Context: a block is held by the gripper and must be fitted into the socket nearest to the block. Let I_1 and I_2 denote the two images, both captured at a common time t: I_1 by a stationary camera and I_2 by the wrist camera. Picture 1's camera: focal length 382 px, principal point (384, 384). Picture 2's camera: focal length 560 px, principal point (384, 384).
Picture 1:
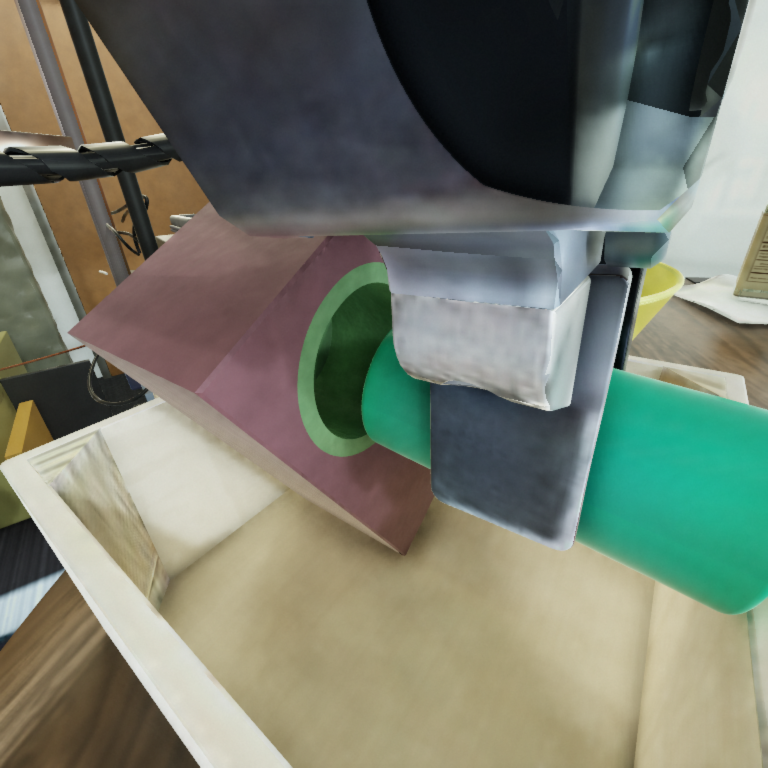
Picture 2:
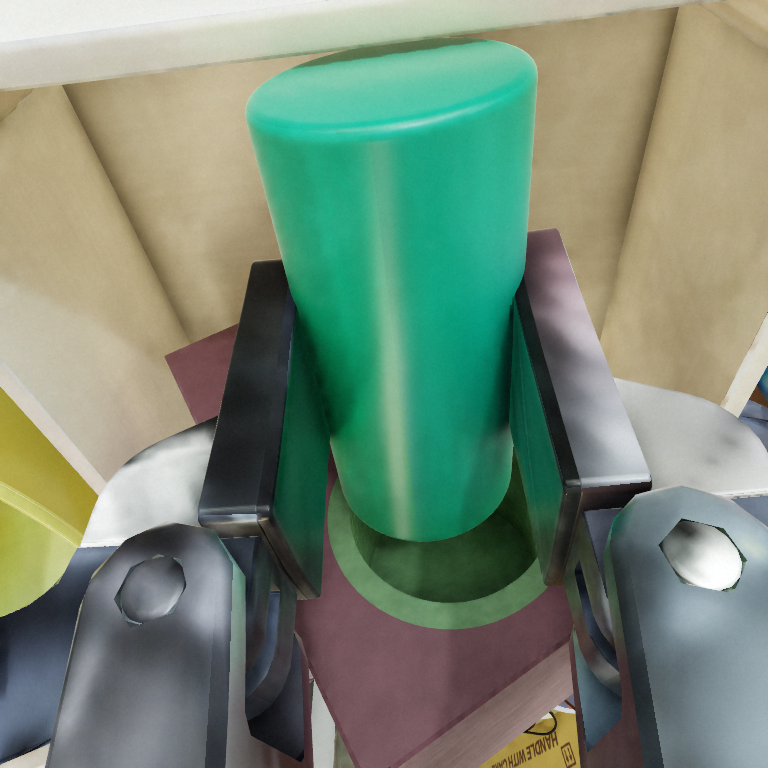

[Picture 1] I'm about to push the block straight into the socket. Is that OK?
No. Swing the block's back end 3° toward the top of the picture and 3° toward the viewer, pivoting on its leading end. Shift the block 1.7 mm toward the top of the picture and 5.0 mm toward the viewer. Then push it straight in.
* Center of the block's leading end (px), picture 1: (399, 379)
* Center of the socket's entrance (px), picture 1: (370, 363)
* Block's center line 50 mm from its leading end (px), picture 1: (670, 475)
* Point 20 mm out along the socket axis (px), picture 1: (455, 386)
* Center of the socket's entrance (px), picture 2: (447, 504)
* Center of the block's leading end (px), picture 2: (424, 469)
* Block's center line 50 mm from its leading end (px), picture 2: (388, 184)
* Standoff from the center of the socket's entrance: 5.0 mm
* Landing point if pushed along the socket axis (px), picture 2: (426, 485)
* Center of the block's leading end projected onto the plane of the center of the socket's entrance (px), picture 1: (380, 374)
